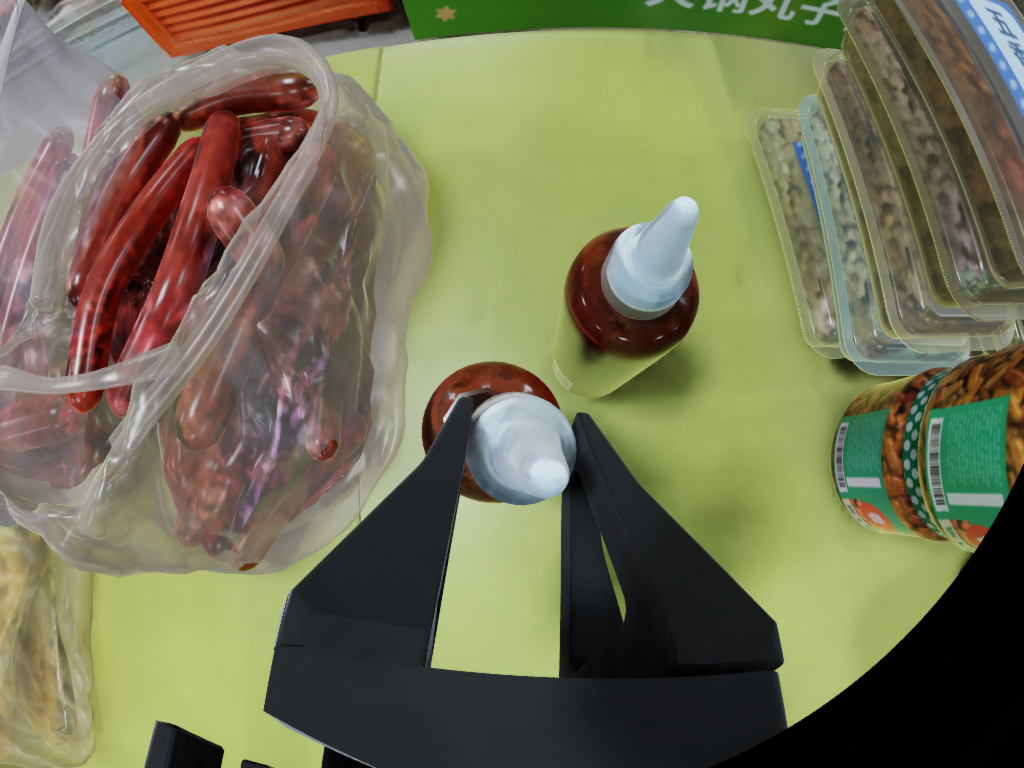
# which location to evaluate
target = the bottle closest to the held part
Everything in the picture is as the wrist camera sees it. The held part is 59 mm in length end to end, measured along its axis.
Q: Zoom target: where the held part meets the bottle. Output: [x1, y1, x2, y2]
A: [400, 290, 660, 550]
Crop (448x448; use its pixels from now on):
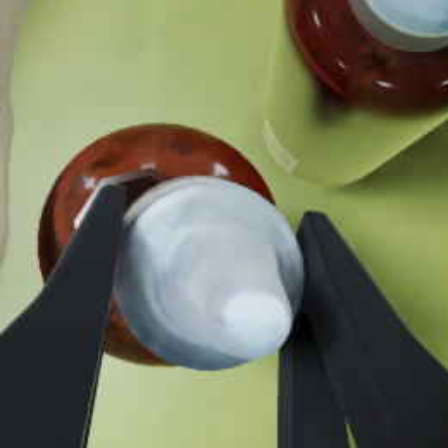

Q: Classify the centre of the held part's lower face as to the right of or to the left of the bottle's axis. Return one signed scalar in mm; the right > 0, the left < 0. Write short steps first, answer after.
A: Leading end at x=196, y=262, bottle at x=140, y=232
Gap along the axis ≈ 6.3 mm
Pushed straight on, it lands at x=198, y=264
Its miss has a component of 58.6 px to the right
Scale that way ≈ 5.96 px/mm
Offset = 58.6 / 5.96 = 9.8 mm
Answer: +9.8

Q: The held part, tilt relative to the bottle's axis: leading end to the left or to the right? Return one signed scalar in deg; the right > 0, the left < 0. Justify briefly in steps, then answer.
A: Leading end at x=196, y=262
50 mm back along its center line: x=245, y=314
If it were straight, that would be at x=166, y=242
The difference has a component of 78.4 px to the right
At about 9.5 px/mm, that's 78.4 / 9.5 = 8.3 mm
Its tail end leans asin(8.3 / 50) = 10° that way, so its leading end points to the left
Answer: -10

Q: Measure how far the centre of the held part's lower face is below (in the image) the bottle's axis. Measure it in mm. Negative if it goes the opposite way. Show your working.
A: Leading end at x=196, y=262, bottle at x=140, y=232
Gap along the axis ≈ 6.3 mm
Pushed straight on, it lands at x=198, y=264
Its miss has a component of 31.7 px toward the bottom of the picture
Scale that way ≈ 5.97 px/mm
Offset = 31.7 / 5.97 = 5.3 mm
Answer: +5.3

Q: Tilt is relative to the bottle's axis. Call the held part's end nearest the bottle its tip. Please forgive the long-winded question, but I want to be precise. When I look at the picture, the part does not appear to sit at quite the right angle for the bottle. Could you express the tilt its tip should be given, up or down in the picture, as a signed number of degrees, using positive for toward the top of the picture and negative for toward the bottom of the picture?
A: -9°

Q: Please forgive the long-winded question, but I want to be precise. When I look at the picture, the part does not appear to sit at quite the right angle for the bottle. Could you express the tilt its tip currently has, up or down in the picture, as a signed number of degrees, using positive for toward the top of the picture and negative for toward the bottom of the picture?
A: +9°

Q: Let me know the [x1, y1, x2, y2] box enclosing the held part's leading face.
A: [109, 176, 281, 347]

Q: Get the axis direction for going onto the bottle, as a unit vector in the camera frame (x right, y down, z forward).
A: [0.06, 0.15, 0.99]

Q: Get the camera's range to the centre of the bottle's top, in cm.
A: 15.3 cm

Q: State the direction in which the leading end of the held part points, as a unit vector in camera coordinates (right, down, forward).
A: [-0.10, 0.00, 0.99]
